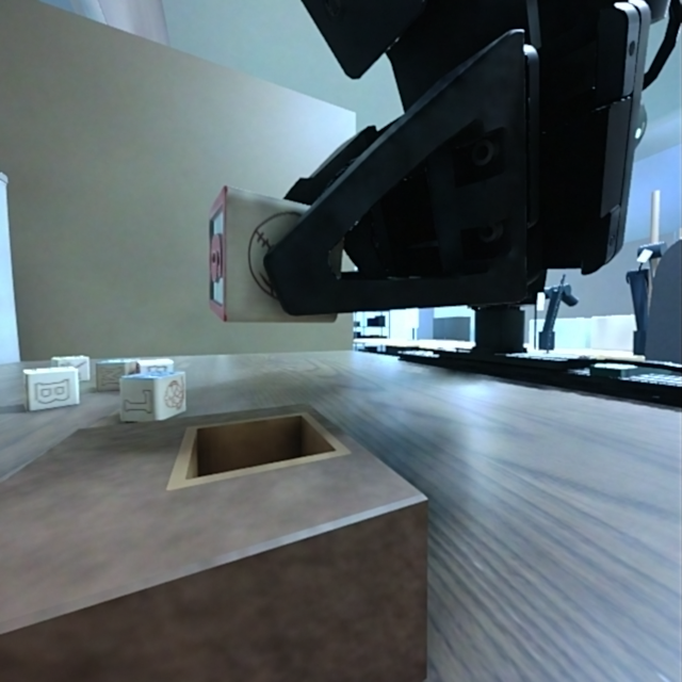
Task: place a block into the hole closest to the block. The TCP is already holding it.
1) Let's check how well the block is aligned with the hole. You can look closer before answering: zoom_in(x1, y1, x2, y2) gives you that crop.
zoom_in(80, 130, 460, 510)
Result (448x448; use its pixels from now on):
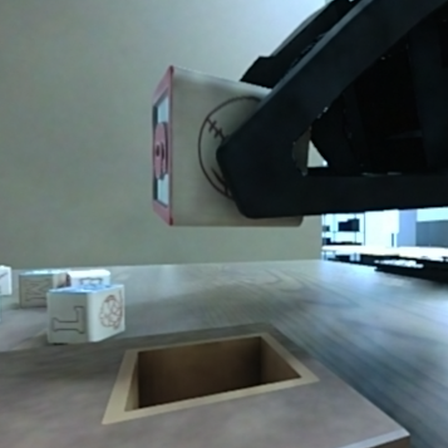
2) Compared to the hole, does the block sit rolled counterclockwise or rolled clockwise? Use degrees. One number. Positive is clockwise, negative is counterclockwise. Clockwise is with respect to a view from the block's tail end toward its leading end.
-8
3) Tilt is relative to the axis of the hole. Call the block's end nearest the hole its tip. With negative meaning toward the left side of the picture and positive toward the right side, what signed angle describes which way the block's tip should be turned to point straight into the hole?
+3°
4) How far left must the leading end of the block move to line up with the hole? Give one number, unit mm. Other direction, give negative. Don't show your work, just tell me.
3
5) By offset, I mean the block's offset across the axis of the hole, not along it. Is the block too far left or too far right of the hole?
right
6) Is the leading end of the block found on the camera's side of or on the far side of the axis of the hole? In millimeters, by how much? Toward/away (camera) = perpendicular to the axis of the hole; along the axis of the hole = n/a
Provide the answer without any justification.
10 mm to the far side
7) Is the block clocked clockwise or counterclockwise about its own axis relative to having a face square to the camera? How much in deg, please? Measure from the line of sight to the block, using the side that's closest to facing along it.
17° counterclockwise
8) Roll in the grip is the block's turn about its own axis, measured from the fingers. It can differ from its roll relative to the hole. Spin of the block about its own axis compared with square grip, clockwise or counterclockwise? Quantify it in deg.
2° clockwise
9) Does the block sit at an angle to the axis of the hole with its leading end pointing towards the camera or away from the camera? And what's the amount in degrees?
10° away
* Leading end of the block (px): (223, 220)
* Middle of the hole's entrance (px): (211, 363)
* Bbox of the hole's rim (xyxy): [123, 335, 302, 412]
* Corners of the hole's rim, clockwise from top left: (137, 351), (260, 335), (302, 377), (123, 412)
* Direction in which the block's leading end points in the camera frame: [-0.09, 0.98, 0.19]
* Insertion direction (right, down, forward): [0.00, 1.00, 0.03]
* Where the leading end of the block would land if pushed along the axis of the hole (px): (225, 348)
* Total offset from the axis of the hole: 10 mm
